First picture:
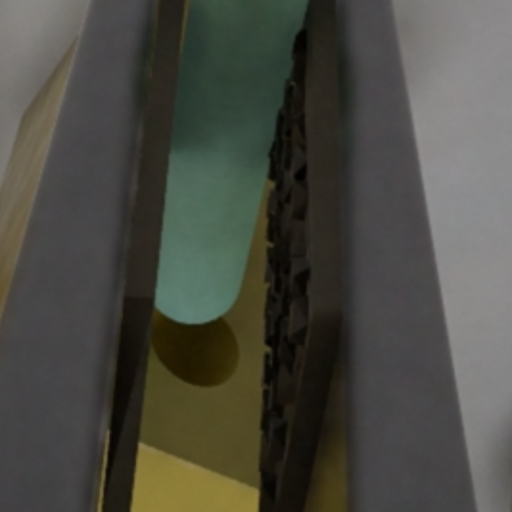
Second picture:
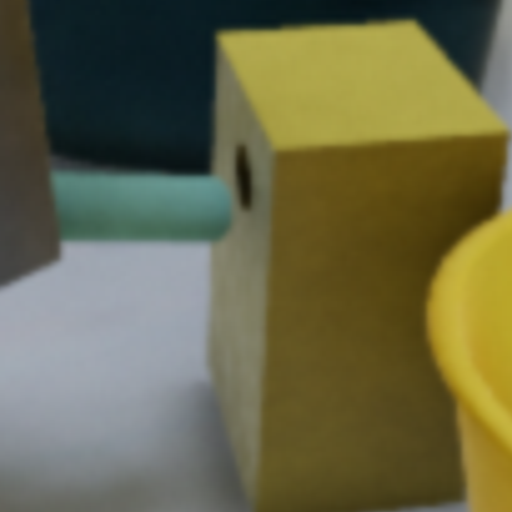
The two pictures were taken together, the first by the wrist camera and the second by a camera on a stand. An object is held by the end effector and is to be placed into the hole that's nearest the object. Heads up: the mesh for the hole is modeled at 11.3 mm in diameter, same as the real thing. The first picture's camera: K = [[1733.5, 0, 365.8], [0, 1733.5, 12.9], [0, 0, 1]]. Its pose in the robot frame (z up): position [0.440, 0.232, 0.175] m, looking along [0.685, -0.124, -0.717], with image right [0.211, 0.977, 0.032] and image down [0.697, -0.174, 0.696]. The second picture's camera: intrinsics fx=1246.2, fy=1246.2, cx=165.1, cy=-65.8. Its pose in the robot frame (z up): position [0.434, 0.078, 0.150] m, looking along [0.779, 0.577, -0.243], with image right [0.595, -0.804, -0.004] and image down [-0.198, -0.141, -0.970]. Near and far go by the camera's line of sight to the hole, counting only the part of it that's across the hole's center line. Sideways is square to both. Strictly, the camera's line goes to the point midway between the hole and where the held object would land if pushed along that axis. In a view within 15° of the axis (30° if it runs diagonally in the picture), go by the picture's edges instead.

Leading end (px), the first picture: [193, 279]
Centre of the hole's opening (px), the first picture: [194, 342]
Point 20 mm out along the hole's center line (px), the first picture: [282, 245]
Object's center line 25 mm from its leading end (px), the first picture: [211, 188]
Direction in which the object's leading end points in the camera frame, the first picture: [-0.16, 0.49, 0.86]
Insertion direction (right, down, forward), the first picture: [-0.52, 0.62, 0.58]
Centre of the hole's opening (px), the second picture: [243, 177]
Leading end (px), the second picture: [213, 209]
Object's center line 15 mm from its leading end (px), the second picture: [138, 208]
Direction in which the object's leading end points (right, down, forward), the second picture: [0.81, 0.14, 0.57]
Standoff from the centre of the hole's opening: 5.8 mm
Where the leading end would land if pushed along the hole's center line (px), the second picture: [248, 206]
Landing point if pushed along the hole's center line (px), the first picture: [169, 306]

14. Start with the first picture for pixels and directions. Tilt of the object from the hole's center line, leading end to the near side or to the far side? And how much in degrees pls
Far side, 26°

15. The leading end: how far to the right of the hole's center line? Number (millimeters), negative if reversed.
-4.8

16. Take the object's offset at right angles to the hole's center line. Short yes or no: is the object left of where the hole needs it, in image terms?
Yes

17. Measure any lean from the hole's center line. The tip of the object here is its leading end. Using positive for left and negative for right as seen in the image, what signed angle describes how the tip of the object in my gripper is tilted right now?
-10°

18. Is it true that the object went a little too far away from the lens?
Yes

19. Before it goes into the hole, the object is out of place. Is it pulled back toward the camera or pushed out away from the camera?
Pushed out
